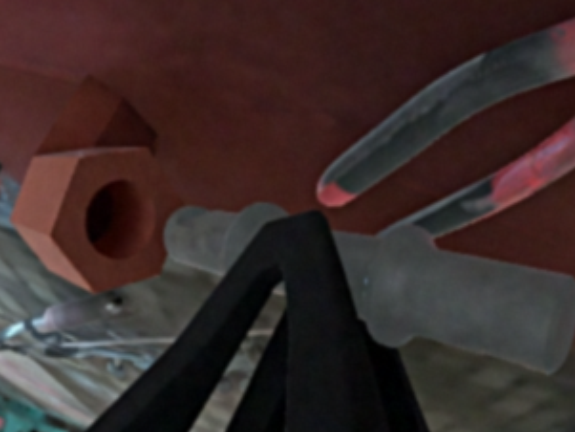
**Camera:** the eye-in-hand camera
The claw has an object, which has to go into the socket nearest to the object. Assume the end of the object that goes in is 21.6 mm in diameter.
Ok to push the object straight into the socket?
Not yet. Move the object 9 mm toward the viewer. Then slide it straight in.
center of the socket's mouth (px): (121, 219)
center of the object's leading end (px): (186, 234)
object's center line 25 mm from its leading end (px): (243, 247)
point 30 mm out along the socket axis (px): (173, 232)
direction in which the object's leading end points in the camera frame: [-0.68, -0.18, 0.71]
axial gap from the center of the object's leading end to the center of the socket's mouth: 22 mm
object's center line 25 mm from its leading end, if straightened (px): (242, 247)
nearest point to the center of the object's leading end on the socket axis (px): (158, 228)
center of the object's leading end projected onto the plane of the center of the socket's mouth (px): (146, 225)
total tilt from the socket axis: 0°
